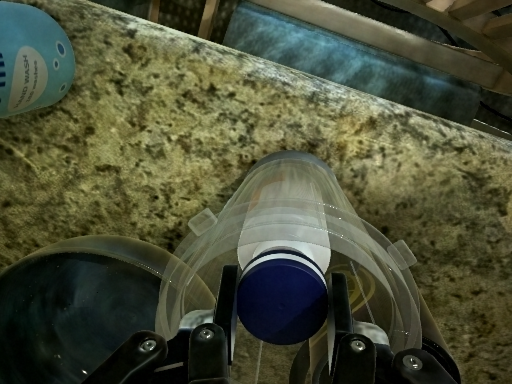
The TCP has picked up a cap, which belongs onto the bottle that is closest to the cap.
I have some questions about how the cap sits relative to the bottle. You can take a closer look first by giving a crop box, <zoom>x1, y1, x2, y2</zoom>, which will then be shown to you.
<zoom>210, 200, 350, 340</zoom>
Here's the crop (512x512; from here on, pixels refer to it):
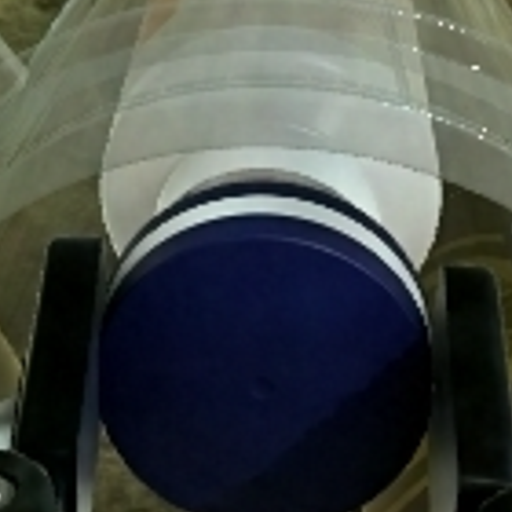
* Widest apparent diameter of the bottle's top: 237 px
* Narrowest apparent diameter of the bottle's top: 205 px
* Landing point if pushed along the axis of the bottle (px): (268, 259)
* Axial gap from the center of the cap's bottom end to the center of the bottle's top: 16.1 mm
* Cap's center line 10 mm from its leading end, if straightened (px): (261, 377)
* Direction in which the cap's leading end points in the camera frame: [0.08, -0.29, 0.95]
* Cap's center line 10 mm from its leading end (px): (262, 373)
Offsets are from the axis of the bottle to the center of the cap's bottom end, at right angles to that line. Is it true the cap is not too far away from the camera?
Yes
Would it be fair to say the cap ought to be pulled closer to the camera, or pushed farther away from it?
pushed
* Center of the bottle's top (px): (264, 273)
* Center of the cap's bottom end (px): (264, 328)
